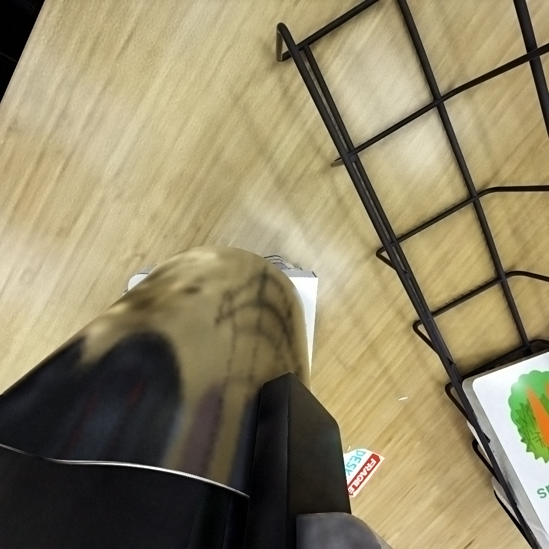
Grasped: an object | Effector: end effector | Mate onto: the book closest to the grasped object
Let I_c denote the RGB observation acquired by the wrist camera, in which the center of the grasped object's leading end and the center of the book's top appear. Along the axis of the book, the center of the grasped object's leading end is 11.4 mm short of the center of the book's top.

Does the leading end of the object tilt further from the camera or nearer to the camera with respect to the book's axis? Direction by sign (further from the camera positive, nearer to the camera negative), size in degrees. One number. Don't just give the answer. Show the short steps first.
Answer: Leading end at (221, 324)
50 mm back along its center line: (188, 419)
If it were straight, that would be at (204, 398)
The difference has a component of 24.7 px further from the camera
At about 2.87 px/mm, that's 24.7 / 2.87 = 8.6 mm
Its back end leans asin(8.6 / 50) = 10° that way, so its leading end points nearer to the camera
So: -10
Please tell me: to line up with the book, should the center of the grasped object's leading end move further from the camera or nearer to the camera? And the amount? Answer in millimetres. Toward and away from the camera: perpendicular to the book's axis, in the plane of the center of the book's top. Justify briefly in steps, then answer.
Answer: Leading end at (221, 324), book at (225, 369)
Gap along the axis ≈ 11.4 mm
Pushed straight on, it lands at (224, 314)
Its miss has a component of 54.2 px nearer to the camera
Scale that way ≈ 1.81 px/mm
Offset = 54.2 / 1.81 = 29.9 mm
So: Further, 29.9 mm
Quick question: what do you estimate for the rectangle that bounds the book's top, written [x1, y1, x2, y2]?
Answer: [125, 273, 319, 450]
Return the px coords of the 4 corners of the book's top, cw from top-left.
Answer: (125, 273), (319, 276), (305, 446), (143, 450)
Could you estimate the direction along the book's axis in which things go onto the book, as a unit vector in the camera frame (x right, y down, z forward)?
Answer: [-0.07, -0.27, 0.96]
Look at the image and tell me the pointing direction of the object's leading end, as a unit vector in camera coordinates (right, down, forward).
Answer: [0.04, -0.42, 0.91]
